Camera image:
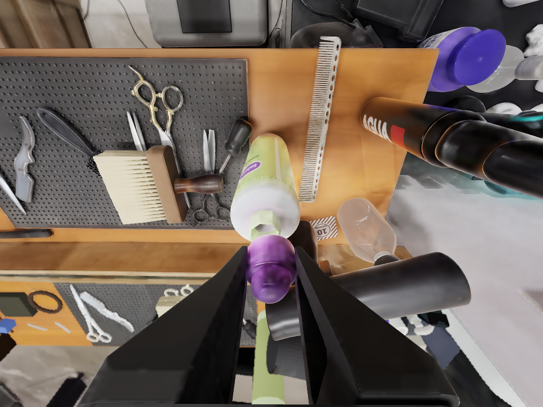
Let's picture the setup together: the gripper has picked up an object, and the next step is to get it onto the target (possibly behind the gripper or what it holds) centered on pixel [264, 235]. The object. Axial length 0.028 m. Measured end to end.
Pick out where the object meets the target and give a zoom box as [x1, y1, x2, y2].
[200, 200, 330, 330]
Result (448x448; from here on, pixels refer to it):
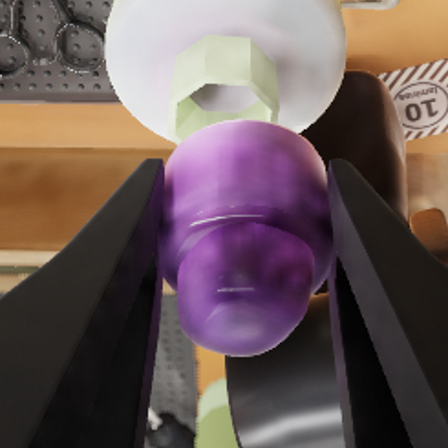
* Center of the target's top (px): [222, 122]
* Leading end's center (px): [244, 176]
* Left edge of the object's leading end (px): [163, 175]
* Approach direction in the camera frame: [0.00, -0.50, 0.86]
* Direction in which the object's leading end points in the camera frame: [-0.01, -0.55, 0.83]
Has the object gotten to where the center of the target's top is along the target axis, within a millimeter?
No
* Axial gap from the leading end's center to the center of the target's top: 16.7 mm
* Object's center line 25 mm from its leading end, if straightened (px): [243, 299]
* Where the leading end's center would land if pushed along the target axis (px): [245, 115]
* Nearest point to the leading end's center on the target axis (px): [219, 184]
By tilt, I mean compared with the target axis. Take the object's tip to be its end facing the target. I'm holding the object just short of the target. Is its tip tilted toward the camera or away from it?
Toward the camera.
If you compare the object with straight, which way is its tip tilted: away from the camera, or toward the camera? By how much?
Toward the camera, 3 degrees
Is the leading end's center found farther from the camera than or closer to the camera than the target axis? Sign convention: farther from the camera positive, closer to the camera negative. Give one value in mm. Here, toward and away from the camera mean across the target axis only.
-1.9
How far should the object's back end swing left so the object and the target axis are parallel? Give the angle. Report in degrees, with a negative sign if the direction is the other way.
1
